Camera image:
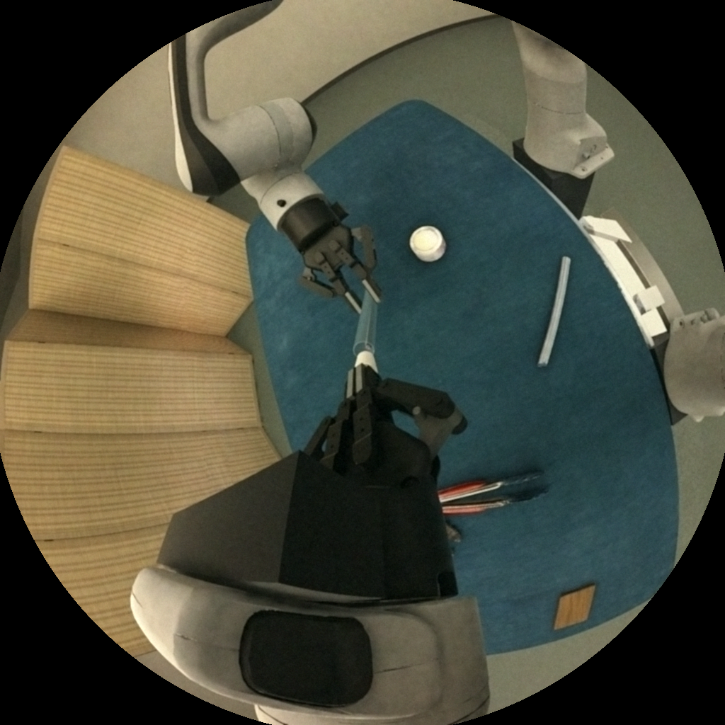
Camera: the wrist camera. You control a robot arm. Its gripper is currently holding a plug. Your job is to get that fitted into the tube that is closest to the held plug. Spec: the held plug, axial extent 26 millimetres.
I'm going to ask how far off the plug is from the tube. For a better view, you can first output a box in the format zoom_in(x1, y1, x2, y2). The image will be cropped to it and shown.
zoom_in(320, 300, 420, 400)
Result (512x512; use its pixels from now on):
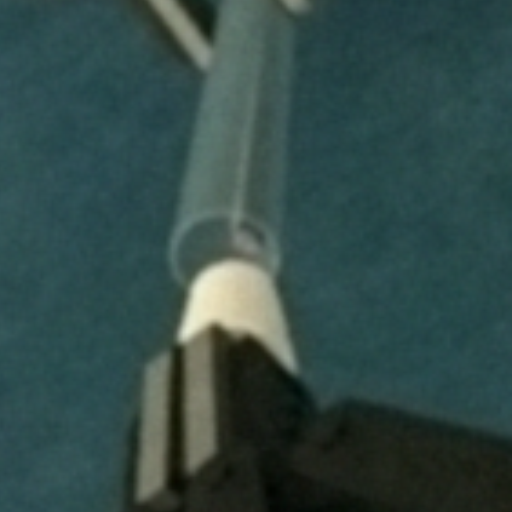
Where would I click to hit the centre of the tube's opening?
(224, 259)
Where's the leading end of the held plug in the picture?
(234, 295)
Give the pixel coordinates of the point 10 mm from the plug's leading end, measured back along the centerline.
(234, 325)
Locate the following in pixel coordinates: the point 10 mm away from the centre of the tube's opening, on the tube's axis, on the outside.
(220, 286)
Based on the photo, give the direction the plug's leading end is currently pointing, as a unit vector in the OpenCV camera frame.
[0.01, -0.54, 0.84]
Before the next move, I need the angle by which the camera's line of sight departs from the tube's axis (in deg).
31
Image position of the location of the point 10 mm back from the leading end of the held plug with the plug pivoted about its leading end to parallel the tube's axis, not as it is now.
(230, 326)
